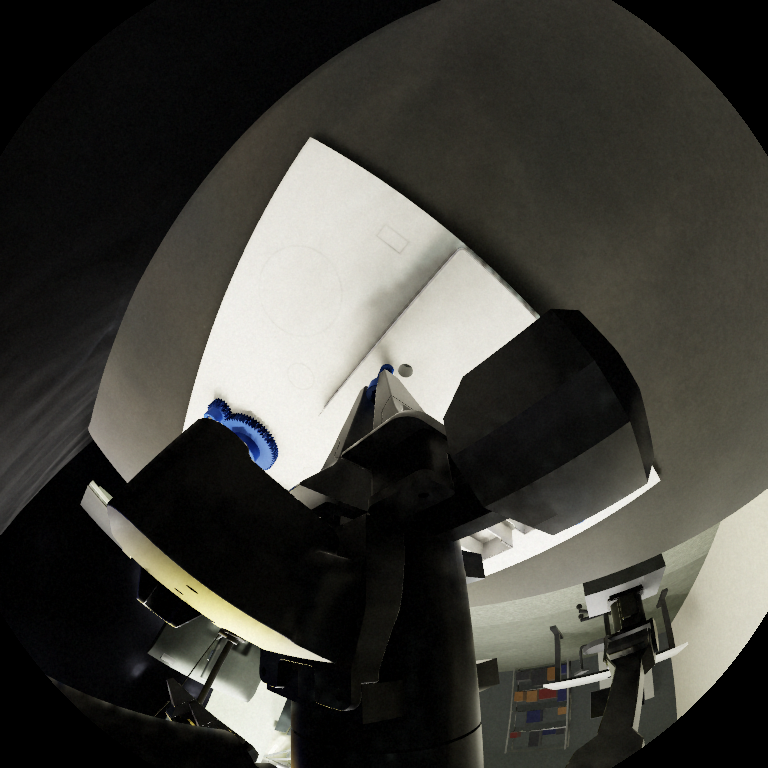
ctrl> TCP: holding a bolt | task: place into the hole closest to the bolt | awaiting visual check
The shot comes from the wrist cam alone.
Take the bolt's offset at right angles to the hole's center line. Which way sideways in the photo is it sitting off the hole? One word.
left
